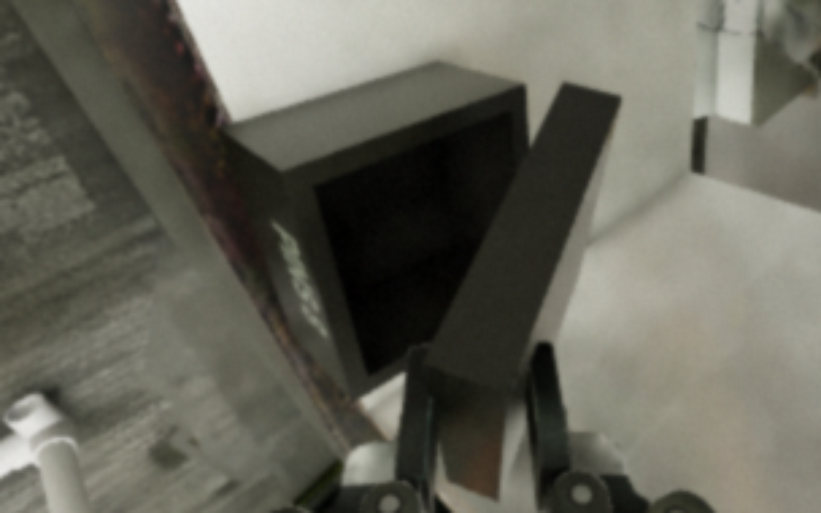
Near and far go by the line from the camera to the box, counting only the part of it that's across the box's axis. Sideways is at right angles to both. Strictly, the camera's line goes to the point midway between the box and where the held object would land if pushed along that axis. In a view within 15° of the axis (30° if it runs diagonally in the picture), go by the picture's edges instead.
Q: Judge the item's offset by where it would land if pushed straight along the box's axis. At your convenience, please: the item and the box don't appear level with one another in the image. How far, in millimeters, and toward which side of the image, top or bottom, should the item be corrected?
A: Toward the top, 3.3 mm
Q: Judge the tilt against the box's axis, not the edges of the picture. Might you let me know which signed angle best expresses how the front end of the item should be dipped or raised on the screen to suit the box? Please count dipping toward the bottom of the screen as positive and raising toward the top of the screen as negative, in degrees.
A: -13.7°
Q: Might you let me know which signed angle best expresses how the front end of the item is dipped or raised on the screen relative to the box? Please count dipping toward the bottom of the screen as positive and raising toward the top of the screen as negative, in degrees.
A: +13.7°
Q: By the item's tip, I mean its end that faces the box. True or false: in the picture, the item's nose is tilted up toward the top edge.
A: False
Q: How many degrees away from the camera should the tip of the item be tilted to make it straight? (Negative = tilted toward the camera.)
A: 29.3°
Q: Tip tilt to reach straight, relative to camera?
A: 29.3° away from the camera.
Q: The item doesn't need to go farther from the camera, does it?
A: Yes, it does.
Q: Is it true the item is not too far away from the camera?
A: Yes
